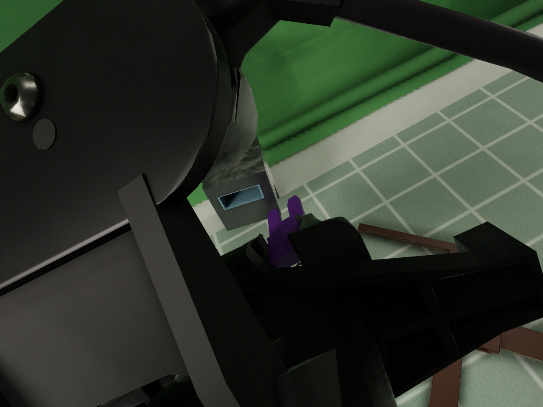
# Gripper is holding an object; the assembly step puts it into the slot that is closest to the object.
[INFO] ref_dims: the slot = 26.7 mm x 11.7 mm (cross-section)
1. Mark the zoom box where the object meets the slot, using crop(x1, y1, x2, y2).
crop(170, 120, 360, 310)
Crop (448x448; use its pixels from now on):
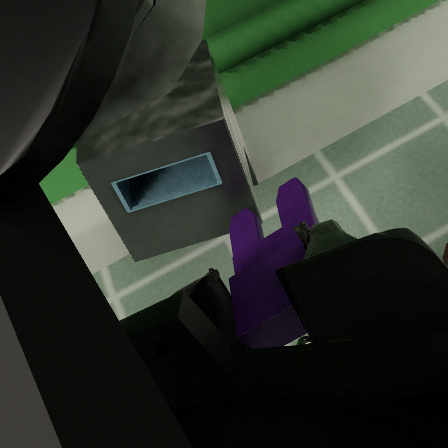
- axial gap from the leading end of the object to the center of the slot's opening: 4.2 mm
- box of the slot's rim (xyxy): [115, 154, 218, 210]
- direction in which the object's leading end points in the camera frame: [-0.11, -0.62, 0.77]
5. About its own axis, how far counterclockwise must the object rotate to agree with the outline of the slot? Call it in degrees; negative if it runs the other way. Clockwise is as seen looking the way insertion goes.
-20.3
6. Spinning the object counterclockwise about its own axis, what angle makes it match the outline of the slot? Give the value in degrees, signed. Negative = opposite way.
-20.3
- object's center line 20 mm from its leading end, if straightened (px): (279, 250)
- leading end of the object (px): (265, 199)
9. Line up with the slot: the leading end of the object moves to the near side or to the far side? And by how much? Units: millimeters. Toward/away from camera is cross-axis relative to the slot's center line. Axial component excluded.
9.8 mm to the near side
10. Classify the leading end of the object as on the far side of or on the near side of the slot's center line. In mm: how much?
9.8 mm to the far side
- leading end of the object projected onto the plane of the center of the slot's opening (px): (262, 190)
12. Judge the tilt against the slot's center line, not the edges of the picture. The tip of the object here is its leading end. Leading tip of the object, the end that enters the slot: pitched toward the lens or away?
Away
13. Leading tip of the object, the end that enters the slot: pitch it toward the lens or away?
Toward the lens
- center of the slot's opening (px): (167, 183)
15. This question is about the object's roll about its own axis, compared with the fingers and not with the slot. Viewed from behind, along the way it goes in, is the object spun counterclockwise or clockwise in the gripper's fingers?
counterclockwise
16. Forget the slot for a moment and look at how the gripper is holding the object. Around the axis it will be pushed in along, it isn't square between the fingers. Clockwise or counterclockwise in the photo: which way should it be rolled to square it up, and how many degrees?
clockwise, 8.5 degrees
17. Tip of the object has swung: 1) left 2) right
2
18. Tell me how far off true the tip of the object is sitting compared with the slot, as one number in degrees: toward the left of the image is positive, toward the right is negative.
-1.9°
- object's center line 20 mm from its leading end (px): (276, 246)
